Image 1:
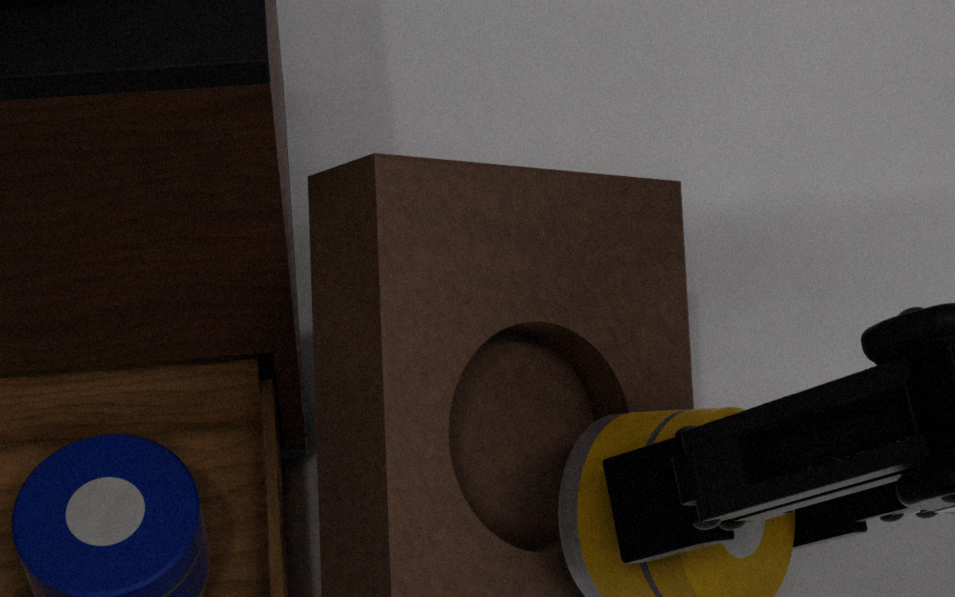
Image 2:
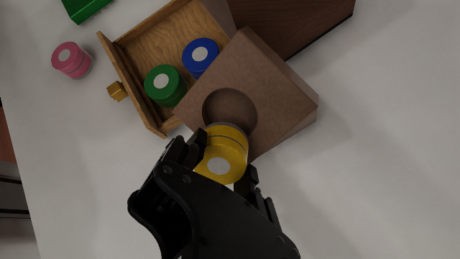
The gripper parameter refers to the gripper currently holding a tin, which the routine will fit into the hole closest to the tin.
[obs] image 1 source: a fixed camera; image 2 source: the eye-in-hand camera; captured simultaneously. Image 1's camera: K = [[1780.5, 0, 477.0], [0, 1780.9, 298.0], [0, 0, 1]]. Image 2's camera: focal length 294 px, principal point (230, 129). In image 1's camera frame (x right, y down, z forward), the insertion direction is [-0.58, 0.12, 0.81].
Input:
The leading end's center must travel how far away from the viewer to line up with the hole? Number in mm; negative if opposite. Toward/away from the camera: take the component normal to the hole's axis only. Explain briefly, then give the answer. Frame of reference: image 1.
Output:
Image 1: leading end at (620, 513), hole at (543, 436)
Image 2: leading end at (223, 142), hole at (228, 115)
Let g be the gap along the axis, d the offset away from image 1's camera, and s the offset downward in image 1
s ≈ 15.5 mm
In image 1 it looks 12.9 mm out along the axis: 0.61 g + 0.79 d - 0.03 s = 12.9
In image 2 it looks 8.8 mm across the axis (right is positive): 0.99 d - 0.1 s = 8.8
Solving: g = 8.4 mm, d = 10.5 mm
Final answer: -10.5
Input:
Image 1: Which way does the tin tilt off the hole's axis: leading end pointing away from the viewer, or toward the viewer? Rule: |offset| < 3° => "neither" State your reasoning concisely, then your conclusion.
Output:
Leading end at (620, 513)
10 mm back along its center line: (663, 513)
If it were straight, that would be at (654, 512)
The difference has a component of 9.2 px away from the viewer
At about 4.11 px/mm, that's 9.2 / 4.11 = 2.2 mm
Its tail end leans asin(2.2 / 10) = 13° that way, so its leading end points toward the viewer
Final answer: toward
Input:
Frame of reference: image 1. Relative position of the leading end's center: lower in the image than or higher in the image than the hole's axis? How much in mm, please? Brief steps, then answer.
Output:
Leading end at (620, 513), hole at (543, 436)
Gap along the axis ≈ 8.3 mm
Pushed straight in, it lands at (592, 514)
Its miss has a component of 81.5 px toward the bottom of the picture
Scale that way ≈ 5.26 px/mm
Offset = 81.5 / 5.26 = 15.5 mm
Final answer: lower, 15.5 mm
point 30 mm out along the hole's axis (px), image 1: (647, 426)
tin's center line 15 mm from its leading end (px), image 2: (221, 154)
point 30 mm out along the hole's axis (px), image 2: (216, 132)
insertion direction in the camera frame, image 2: [0.27, -0.42, 0.87]
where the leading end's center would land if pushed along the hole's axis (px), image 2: (226, 137)
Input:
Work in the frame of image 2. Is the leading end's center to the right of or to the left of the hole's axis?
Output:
left
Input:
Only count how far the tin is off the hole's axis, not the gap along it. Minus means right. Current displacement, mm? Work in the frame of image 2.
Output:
1.6 mm
